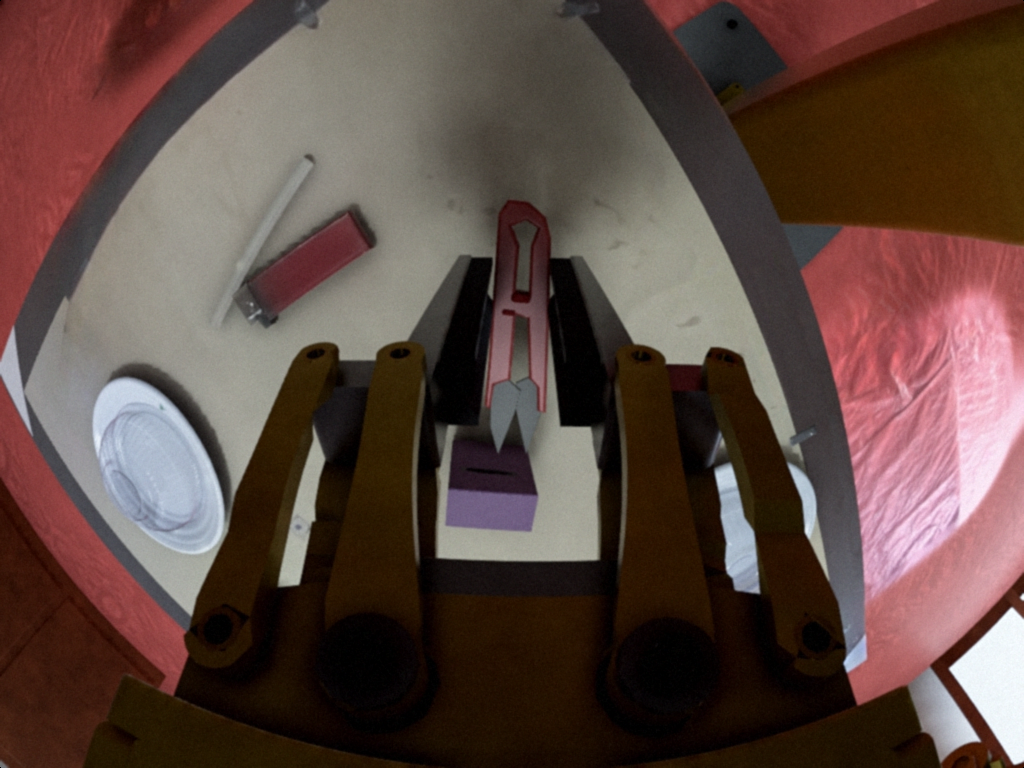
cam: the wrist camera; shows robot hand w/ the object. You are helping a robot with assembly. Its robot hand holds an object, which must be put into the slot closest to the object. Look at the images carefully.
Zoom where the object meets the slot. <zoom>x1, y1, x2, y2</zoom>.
<zoom>430, 300, 670, 540</zoom>
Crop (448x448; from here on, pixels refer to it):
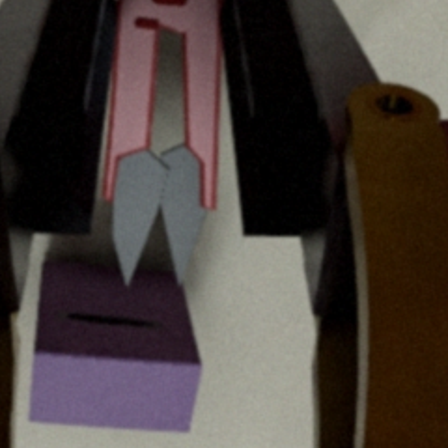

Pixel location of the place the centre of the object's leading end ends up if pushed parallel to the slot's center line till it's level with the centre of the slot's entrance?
(146, 332)

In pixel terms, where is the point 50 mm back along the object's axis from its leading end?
(165, 86)

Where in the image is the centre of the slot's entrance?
(109, 320)

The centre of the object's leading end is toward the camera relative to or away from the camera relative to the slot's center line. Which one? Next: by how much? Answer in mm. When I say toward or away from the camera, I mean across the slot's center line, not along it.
Toward, 3 mm

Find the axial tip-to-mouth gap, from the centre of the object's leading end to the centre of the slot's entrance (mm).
13 mm

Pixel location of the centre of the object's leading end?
(153, 287)

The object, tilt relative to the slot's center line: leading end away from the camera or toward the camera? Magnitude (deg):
Away, 9 degrees

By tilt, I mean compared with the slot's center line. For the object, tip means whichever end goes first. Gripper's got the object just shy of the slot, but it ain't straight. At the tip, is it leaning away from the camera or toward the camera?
Away

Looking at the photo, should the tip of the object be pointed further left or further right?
It should be pointed further left.

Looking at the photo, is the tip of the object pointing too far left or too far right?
It's pointing too far right.

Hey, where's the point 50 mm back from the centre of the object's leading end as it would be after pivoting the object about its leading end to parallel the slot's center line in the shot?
(184, 77)
